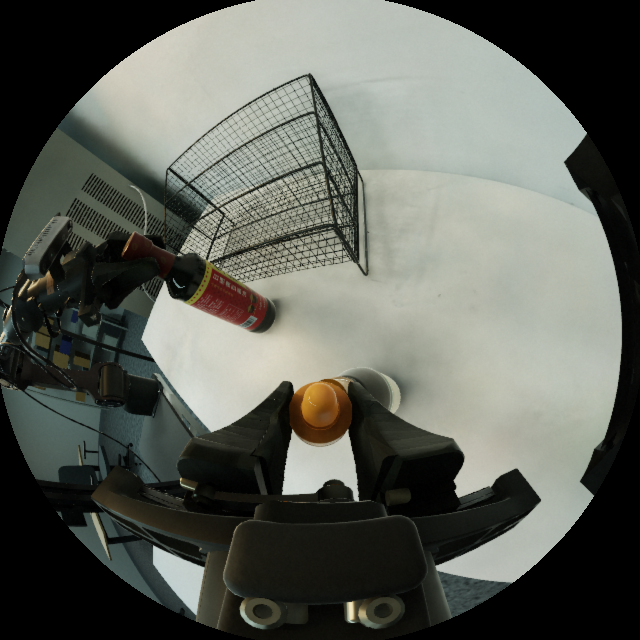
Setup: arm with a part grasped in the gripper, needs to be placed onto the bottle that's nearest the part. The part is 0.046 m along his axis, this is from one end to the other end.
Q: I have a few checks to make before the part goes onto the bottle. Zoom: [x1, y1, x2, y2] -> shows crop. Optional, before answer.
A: [180, 330, 390, 540]
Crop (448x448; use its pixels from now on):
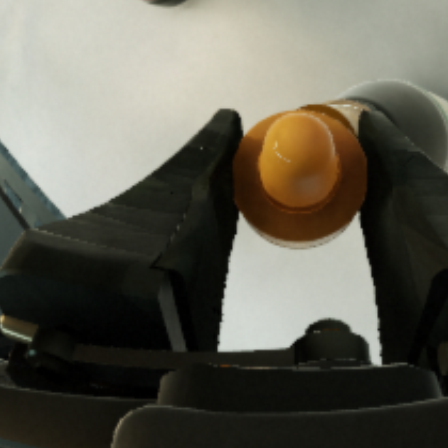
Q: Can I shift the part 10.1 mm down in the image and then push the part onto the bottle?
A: Not yet. That move goes the wrong way. Swing the part's rear end 13° down in the image and 27° farther from the camera, pivoting on its leading end. Shift the part 10.1 mm up in the image. Then slide it straight on.
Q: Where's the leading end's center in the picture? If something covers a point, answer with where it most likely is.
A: [299, 189]
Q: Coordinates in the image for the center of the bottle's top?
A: [314, 149]
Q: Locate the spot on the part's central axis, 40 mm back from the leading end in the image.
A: [298, 148]
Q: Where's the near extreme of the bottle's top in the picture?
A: [358, 143]
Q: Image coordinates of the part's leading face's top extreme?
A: [293, 131]
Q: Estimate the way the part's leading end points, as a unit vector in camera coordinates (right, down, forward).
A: [0.00, 0.58, 0.82]
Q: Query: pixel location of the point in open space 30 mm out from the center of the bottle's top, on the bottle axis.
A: [258, 149]
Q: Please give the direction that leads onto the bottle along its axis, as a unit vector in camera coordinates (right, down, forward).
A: [0.43, 0.31, 0.85]
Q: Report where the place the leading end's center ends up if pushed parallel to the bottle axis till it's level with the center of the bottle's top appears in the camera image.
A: [317, 185]
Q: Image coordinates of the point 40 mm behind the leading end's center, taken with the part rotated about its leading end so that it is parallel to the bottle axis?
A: [201, 203]
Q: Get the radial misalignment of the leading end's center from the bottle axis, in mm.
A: 10.1 mm
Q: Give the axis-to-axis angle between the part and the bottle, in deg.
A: 29°
